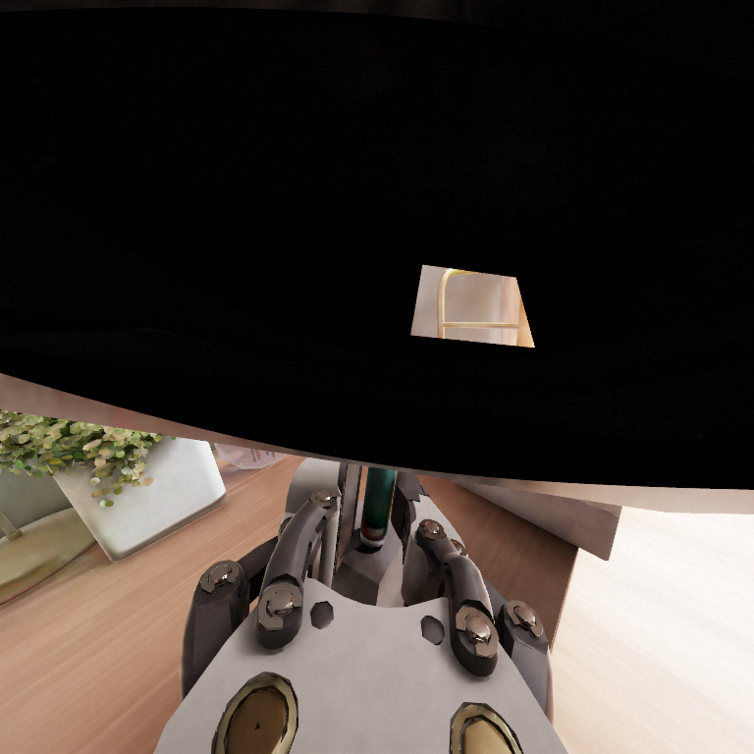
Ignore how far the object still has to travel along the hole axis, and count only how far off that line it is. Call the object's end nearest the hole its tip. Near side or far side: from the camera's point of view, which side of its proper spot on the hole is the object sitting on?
Far side
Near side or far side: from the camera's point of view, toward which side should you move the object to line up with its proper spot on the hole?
Near side
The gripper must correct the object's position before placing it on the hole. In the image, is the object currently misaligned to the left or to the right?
To the right
